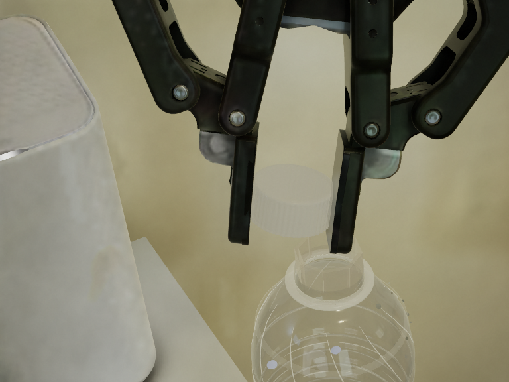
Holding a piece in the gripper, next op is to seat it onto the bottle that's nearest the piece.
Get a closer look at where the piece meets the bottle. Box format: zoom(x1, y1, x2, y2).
zoom(160, 80, 410, 330)
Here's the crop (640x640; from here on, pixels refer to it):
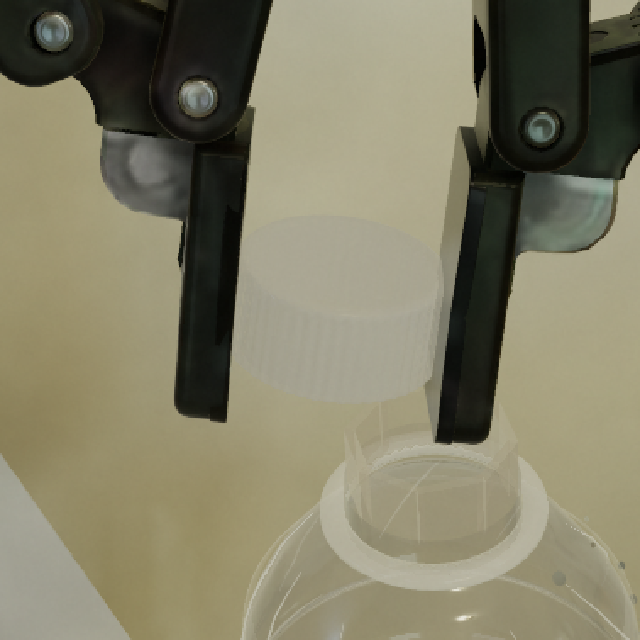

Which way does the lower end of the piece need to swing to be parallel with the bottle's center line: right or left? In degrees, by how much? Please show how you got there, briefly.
Lower end at (331, 347)
10 mm back along its center line: (340, 283)
If it were straight, that would be at (327, 287)
The difference has a component of 13.2 px right
At about 7.48 px/mm, that's 13.2 / 7.48 = 1.8 mm
Its rear end leans asin(1.8 / 10) = 10° that way, so its lower end points left
So: right, 10°

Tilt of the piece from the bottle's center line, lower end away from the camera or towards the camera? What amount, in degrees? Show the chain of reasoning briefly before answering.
If it were straight, the piece would be seen about 53° from end-on
It's seen about 60° from end-on
Its rear end leans 60 - 53 = 7° away from the camera, so its lower end points towards the camera
So: towards, 7°

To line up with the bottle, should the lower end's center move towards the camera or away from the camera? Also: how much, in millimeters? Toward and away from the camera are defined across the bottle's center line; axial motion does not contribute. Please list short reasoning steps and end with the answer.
Lower end at (331, 347), bottle at (430, 435)
Gap along the axis ≈ 11.4 mm
Pushed straight on, it lands at (336, 411)
Its miss has a component of 28.7 px away from the camera
Scale that way ≈ 4.65 px/mm
Offset = 28.7 / 4.65 = 6.2 mm
So: towards, 6.2 mm

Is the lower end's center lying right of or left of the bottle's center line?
left

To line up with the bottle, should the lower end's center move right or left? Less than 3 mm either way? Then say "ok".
right

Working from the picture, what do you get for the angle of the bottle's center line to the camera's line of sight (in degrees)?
50°

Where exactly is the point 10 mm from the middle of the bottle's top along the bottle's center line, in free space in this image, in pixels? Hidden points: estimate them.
(428, 378)

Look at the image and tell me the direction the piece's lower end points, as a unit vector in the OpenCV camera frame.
[-0.09, 0.87, 0.48]

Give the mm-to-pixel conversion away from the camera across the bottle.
4.7
